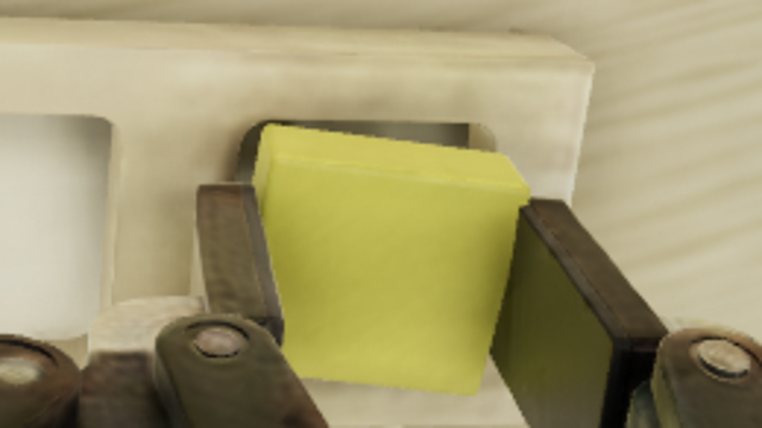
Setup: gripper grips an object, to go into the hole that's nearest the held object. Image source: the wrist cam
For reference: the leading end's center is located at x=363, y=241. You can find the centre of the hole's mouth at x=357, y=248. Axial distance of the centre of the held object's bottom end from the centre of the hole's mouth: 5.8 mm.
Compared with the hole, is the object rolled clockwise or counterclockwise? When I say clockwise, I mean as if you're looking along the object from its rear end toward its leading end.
Clockwise
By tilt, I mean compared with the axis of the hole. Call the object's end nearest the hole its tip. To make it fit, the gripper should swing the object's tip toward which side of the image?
Left
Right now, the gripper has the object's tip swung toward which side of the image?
Right
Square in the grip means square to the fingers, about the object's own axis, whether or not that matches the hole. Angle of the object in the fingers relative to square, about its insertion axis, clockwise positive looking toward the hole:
+5.6°
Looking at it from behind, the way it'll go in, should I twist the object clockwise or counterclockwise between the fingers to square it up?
counterclockwise
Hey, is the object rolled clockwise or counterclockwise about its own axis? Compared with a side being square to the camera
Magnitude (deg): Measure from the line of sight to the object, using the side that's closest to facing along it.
Clockwise, 31.0°
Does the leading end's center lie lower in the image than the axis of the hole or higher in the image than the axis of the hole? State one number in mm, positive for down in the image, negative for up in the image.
-3.6
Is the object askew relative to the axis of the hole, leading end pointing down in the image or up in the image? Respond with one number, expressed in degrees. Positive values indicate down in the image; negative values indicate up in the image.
-3.2
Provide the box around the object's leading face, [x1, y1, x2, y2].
[223, 120, 508, 354]
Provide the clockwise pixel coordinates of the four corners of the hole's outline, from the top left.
x=241, y=117, x=501, y=123, x=464, y=369, x=216, y=371
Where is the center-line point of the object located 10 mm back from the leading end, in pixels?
x=378, y=278
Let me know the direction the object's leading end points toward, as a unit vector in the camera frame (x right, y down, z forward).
[-0.03, -0.32, 0.95]
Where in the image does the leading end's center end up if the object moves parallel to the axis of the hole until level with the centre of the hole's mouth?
x=349, y=223
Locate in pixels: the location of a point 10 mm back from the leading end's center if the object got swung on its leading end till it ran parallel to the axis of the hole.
x=388, y=273
